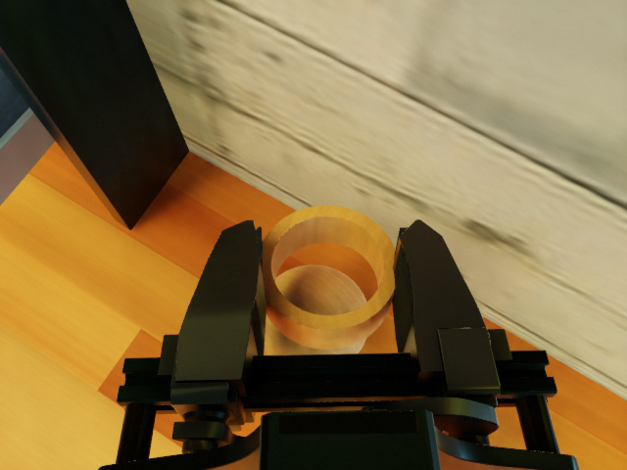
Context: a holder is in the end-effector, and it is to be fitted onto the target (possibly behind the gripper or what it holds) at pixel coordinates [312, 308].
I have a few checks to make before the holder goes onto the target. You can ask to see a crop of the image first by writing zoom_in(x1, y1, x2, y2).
zoom_in(240, 210, 430, 400)
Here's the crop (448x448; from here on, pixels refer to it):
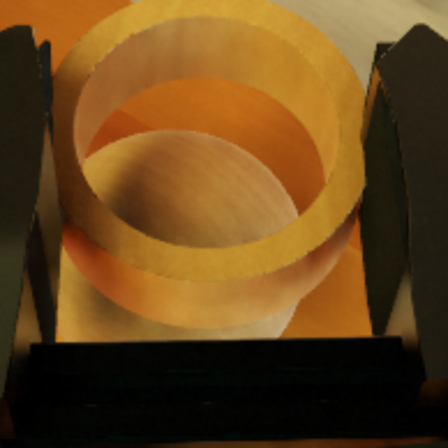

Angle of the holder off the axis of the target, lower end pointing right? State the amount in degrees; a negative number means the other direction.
+0.8

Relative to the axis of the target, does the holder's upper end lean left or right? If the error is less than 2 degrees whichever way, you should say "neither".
neither

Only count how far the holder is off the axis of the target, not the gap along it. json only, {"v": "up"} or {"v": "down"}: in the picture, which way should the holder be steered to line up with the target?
{"v": "down"}

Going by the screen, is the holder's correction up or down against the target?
The correction is down on the screen.

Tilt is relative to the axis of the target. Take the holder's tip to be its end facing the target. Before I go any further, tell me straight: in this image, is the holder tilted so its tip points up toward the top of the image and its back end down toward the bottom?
No

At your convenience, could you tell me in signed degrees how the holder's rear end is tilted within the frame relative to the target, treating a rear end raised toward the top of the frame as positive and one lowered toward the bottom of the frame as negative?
+13.4°

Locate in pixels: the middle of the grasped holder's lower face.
(203, 181)

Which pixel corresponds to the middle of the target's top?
(170, 231)

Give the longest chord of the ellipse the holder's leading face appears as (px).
309 px

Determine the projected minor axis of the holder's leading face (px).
277 px

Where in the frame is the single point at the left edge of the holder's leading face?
(48, 181)

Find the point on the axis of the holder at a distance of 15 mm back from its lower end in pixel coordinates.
(206, 127)

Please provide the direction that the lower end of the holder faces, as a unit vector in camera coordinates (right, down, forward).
[0.00, 0.53, 0.85]

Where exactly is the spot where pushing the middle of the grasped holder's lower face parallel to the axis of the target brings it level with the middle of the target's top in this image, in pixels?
(199, 206)
